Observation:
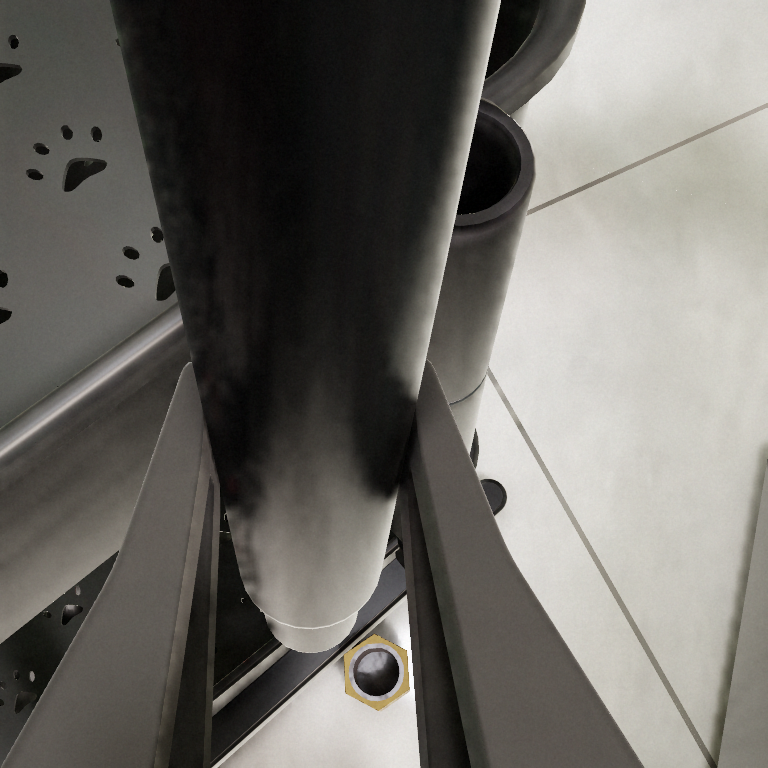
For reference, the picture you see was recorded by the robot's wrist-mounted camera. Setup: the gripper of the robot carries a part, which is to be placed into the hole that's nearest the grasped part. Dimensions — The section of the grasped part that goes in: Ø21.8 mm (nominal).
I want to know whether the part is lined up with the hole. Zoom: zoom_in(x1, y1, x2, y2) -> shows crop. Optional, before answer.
zoom_in(110, 418, 460, 768)
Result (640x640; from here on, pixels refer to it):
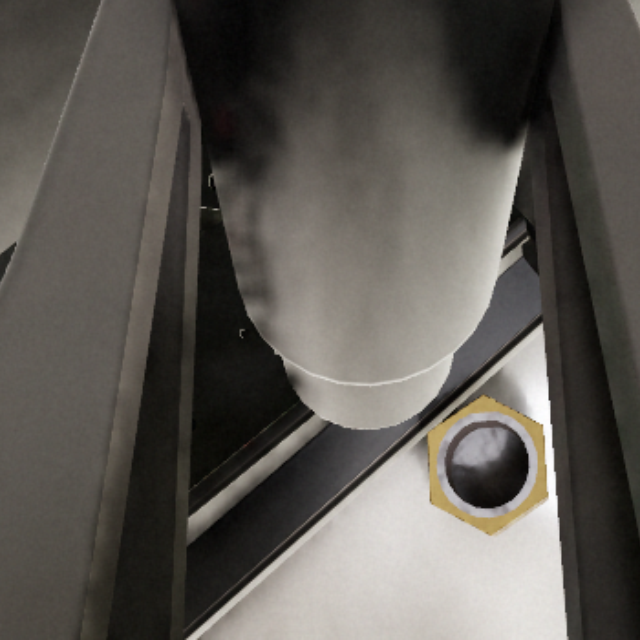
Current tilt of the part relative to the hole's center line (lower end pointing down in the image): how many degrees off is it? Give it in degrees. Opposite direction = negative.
9.5
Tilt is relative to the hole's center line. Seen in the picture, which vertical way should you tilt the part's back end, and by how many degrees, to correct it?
Down, 9.5°
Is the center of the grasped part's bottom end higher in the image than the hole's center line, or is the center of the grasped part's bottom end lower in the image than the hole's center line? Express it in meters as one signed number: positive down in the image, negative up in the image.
0.000
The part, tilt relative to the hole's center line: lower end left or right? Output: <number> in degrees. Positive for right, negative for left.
-5.9
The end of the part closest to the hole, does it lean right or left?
It leans left.
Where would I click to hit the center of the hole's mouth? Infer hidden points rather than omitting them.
(487, 463)
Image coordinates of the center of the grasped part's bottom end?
(368, 344)
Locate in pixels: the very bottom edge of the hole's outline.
(486, 508)
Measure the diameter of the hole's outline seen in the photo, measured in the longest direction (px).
88 px
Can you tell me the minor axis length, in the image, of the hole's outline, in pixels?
84 px
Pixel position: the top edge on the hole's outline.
(487, 419)
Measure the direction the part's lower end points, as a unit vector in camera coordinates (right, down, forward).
[-0.07, 0.50, 0.86]
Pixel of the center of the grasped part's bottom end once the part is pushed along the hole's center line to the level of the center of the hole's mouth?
(480, 463)
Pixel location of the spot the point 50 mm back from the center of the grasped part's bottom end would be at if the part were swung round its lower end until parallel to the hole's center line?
(310, 283)
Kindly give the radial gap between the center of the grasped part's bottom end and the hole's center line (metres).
0.002 m
